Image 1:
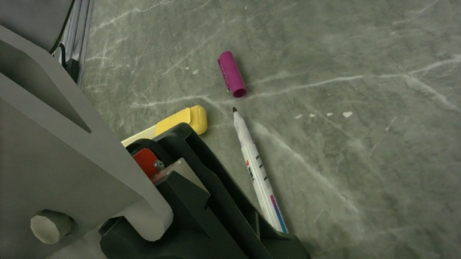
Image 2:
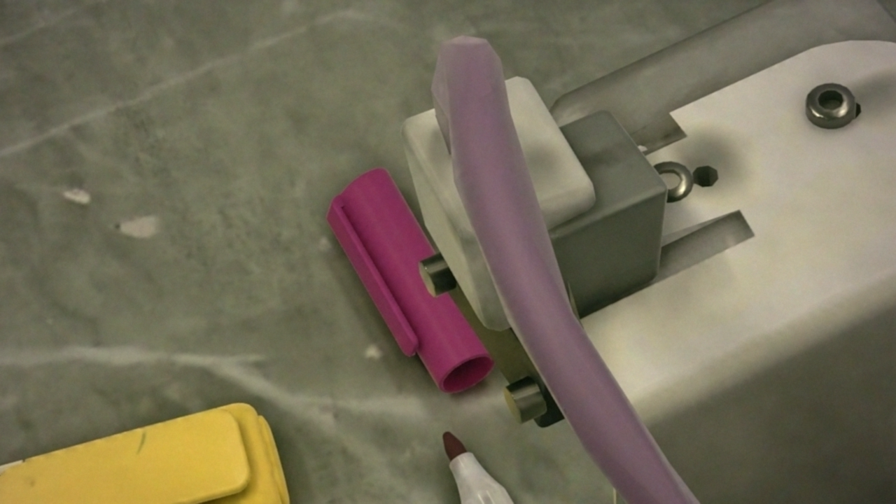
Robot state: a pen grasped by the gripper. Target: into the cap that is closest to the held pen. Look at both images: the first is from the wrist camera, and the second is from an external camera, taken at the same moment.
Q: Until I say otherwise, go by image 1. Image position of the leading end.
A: (233,107)

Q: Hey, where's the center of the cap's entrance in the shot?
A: (239,93)

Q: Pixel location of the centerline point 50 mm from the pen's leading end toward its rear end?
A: (255,166)

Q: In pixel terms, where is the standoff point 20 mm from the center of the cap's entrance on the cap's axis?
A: (247,114)

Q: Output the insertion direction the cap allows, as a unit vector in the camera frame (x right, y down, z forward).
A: [-0.27, -0.81, 0.52]

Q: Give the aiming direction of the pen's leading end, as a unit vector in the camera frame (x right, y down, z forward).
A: [-0.28, -0.82, 0.50]

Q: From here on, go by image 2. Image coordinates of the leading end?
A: (445,432)

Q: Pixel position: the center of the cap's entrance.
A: (467,373)

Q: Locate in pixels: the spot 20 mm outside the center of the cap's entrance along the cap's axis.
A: (523,469)

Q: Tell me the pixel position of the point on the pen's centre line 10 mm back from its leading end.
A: (473,481)

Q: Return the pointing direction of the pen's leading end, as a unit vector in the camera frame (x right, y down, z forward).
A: [-0.46, -0.77, 0.44]

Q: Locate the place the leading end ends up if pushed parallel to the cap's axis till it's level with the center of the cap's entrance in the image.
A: (423,393)

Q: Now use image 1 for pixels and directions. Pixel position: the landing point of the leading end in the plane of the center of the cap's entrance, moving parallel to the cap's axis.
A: (230,98)

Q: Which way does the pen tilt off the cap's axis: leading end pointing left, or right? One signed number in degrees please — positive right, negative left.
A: -0.3

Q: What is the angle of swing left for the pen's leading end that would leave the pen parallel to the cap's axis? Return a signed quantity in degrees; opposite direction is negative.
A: -0.3

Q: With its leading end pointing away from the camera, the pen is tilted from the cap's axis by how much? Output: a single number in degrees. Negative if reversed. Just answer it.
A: -1.0

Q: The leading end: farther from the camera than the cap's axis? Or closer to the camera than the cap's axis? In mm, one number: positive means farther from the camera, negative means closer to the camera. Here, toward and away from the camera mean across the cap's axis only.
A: 2.7

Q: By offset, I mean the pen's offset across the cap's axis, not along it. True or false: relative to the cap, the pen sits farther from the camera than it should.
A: True

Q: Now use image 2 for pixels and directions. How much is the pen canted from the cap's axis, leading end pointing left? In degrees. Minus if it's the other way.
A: -0.3
